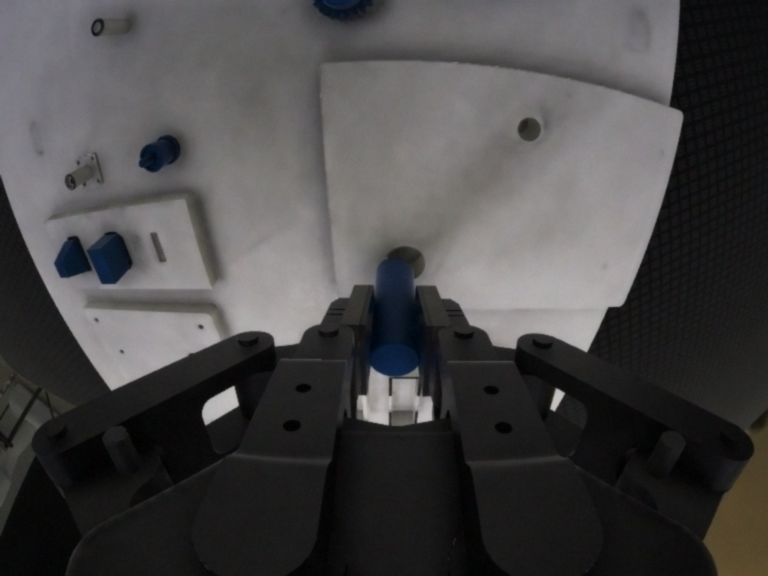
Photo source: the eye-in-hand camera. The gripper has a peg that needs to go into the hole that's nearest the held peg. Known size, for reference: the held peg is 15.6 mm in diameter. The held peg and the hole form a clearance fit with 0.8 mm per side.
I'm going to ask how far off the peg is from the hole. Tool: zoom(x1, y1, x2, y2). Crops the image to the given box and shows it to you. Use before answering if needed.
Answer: zoom(290, 210, 480, 400)
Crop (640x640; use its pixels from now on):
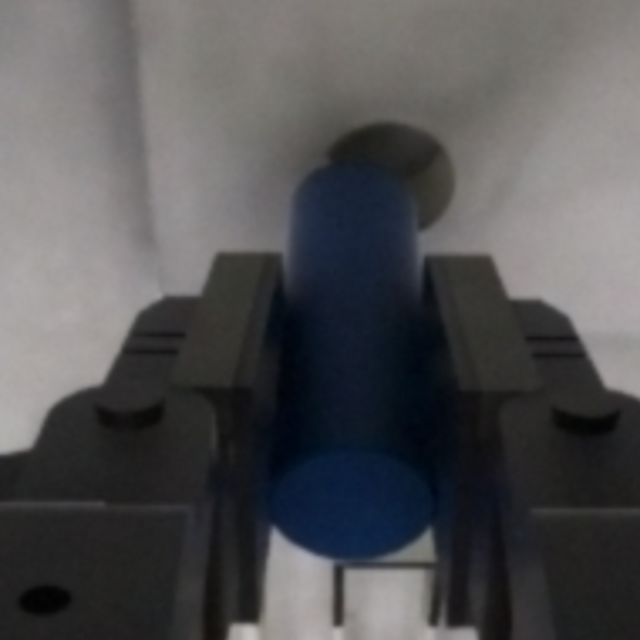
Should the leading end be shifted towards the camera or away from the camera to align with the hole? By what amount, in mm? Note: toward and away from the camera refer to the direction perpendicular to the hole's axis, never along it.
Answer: towards, 1.5 mm
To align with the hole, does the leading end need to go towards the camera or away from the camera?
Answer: towards
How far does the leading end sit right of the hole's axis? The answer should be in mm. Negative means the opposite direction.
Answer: -4.2
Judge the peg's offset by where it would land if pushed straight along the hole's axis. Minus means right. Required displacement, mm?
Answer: -4.2 mm
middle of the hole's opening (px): (386, 183)
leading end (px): (352, 213)
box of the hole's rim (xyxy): [317, 123, 454, 239]
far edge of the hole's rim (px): (387, 240)
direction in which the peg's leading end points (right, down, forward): [0.03, -0.58, 0.82]
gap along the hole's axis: 4.1 mm
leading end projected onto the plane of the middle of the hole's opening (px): (352, 195)
